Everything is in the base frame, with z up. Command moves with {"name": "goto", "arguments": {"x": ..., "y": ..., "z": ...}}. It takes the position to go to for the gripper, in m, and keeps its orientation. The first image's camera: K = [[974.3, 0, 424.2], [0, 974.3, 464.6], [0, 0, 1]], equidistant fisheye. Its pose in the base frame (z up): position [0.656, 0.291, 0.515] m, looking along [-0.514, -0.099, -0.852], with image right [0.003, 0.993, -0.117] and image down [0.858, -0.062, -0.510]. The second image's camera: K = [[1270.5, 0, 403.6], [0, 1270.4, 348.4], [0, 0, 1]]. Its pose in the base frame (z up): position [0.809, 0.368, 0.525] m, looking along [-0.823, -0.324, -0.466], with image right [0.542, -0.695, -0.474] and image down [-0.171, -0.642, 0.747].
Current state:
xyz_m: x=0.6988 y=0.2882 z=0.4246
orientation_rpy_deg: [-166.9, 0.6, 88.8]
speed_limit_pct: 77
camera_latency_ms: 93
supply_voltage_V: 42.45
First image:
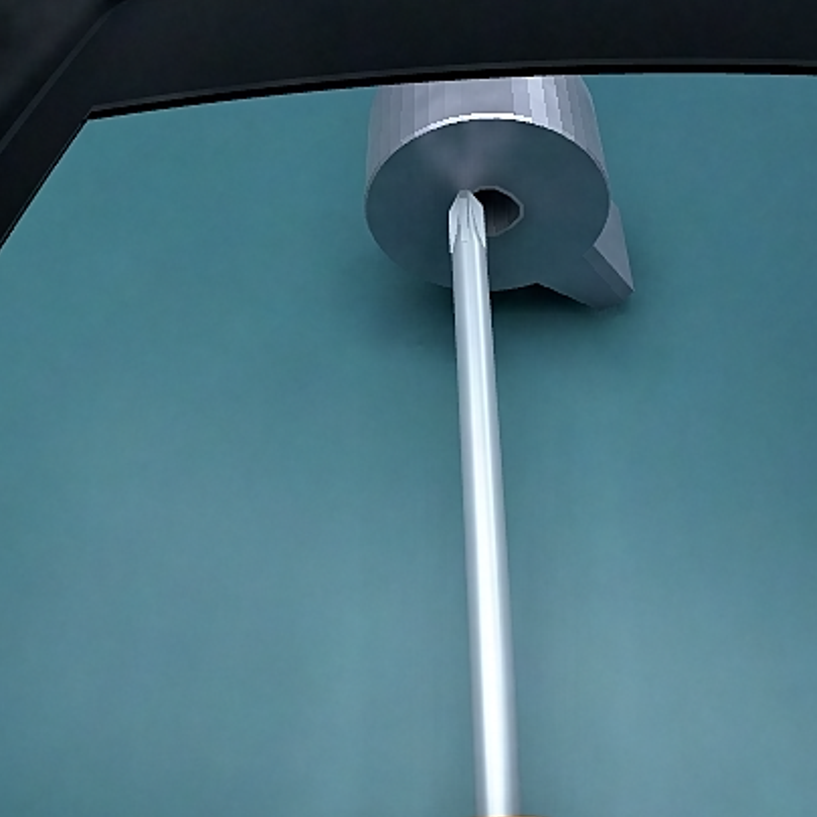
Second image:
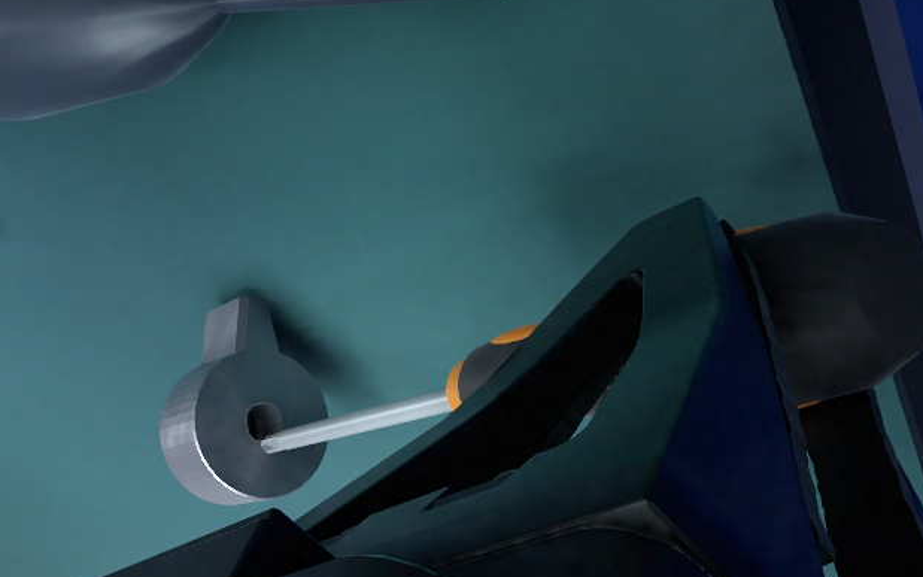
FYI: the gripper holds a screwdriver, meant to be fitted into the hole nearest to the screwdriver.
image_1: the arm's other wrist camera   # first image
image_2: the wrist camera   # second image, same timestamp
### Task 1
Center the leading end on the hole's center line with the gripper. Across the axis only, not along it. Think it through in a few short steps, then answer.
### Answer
Now at x=0.6988 y=0.2882 z=0.4246
Move by x=0.0000 y=0.0028 z=-0.0042
x: 0.6988 + 0.0000 = 0.6988
y: 0.2882 + 0.0028 = 0.2910
z: 0.4246 - 0.0042 = 0.4204
=> {"name": "goto", "arguments": {"x": 0.6988, "y": 0.2910, "z": 0.4204}}
